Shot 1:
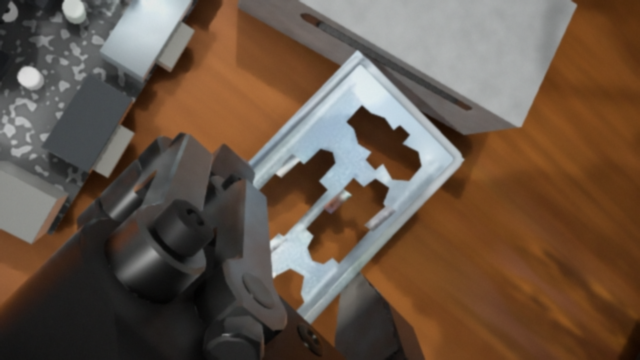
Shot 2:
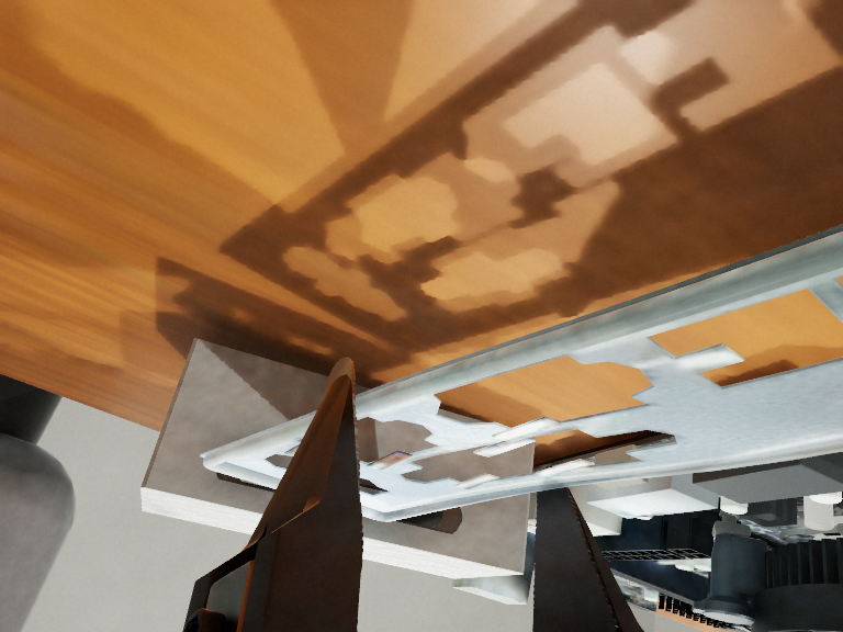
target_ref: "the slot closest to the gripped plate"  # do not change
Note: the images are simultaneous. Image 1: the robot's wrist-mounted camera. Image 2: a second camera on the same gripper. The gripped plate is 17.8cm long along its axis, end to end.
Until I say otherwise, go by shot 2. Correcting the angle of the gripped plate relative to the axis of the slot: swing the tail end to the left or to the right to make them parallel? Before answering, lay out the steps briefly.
Leading end at (299, 492)
50 mm back along its center line: (438, 459)
If it were straight, that would be at (359, 450)
The difference has a component of 84.2 px to the right
At about 5.49 px/mm, that's 84.2 / 5.49 = 15.3 mm
Its tail end leans asin(15.3 / 50) = 18° that way, so its leading end points to the left
Answer: Left
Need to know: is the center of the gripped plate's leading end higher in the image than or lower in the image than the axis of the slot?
Lower
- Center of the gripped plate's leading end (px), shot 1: (415, 104)
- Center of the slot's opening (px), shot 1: (388, 63)
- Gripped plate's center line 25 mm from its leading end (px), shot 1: (361, 159)
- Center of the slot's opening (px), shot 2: (345, 496)
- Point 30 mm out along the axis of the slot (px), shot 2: (382, 477)
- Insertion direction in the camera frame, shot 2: [-0.36, 0.37, 0.85]
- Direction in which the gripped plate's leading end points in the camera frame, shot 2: [-0.63, 0.31, 0.71]
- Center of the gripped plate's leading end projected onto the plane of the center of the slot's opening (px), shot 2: (292, 497)
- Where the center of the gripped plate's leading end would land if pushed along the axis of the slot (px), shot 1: (426, 80)
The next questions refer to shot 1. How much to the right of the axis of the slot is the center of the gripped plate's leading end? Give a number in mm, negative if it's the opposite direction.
+13.4
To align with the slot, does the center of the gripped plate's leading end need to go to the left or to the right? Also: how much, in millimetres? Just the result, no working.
13.4 mm left
